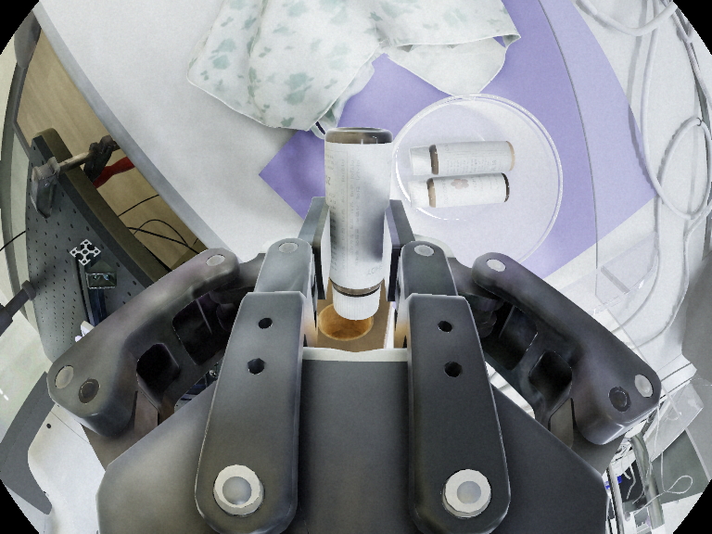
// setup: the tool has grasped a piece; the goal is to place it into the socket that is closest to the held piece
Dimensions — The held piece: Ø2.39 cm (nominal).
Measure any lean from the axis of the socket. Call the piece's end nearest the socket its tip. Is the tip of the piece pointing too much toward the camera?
Yes
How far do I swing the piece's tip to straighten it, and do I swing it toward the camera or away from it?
2°, away from the camera
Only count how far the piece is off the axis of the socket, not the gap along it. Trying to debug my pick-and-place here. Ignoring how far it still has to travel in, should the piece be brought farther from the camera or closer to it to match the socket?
Closer
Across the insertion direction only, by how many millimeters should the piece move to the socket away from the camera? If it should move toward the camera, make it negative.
-1.3 mm
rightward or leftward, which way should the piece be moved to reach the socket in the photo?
leftward
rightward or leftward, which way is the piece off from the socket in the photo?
rightward
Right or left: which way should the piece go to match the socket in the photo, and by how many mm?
Left, 5.2 mm
